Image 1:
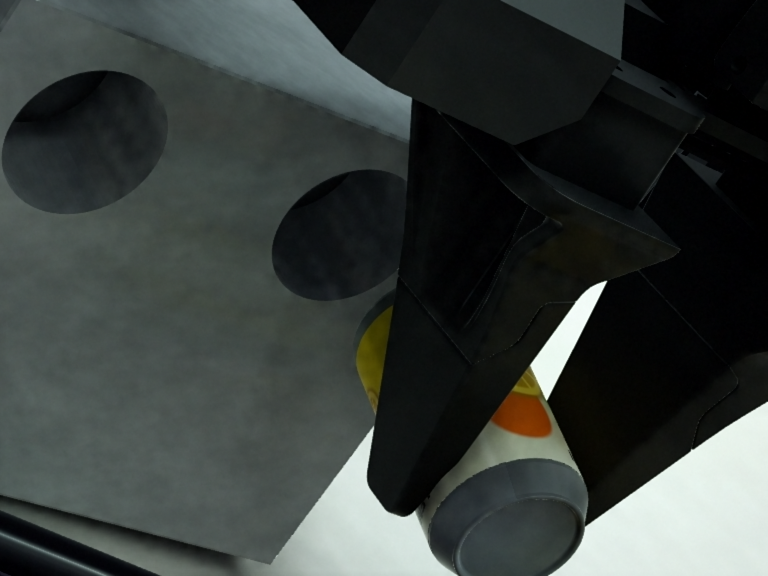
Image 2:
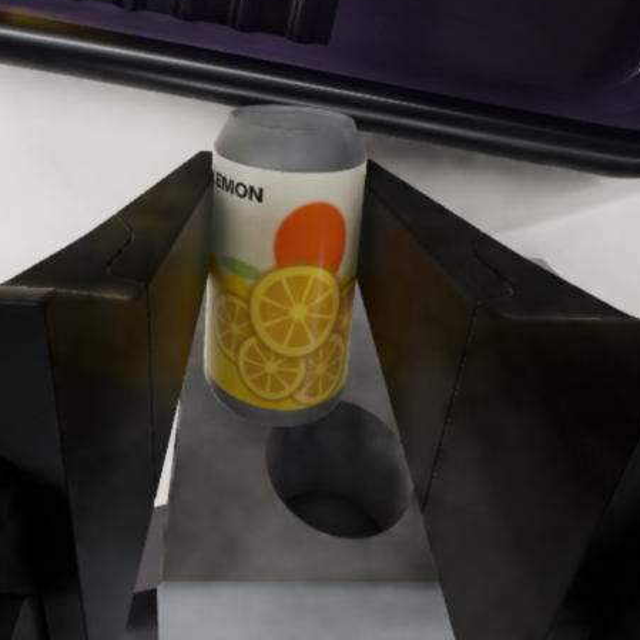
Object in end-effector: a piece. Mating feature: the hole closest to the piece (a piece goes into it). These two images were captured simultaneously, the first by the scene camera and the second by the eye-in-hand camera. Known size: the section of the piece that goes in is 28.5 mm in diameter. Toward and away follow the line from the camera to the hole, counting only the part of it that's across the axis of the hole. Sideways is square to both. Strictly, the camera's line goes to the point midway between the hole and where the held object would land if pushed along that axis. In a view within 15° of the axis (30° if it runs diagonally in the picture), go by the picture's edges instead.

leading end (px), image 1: [425, 328]
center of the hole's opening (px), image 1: [347, 236]
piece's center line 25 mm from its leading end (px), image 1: [468, 427]
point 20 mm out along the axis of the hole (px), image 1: [389, 303]
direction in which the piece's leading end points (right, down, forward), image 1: [-0.28, -0.68, 0.68]
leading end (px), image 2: [274, 373]
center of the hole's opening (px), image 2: [337, 459]
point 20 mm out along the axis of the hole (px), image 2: [344, 377]
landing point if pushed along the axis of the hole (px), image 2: [271, 440]
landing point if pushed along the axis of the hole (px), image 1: [390, 271]

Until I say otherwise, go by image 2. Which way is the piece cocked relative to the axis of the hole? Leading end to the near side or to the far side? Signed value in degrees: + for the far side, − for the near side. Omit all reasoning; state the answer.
-7

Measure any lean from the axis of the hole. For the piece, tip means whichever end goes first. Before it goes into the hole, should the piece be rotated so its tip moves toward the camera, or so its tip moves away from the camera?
It should be rotated so its tip moves away from the camera.

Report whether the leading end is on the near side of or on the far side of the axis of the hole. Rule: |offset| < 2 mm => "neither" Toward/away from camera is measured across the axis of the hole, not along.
neither

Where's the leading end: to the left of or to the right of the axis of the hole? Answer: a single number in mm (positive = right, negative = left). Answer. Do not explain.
-14

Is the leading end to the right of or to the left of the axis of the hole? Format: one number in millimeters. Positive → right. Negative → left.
-14
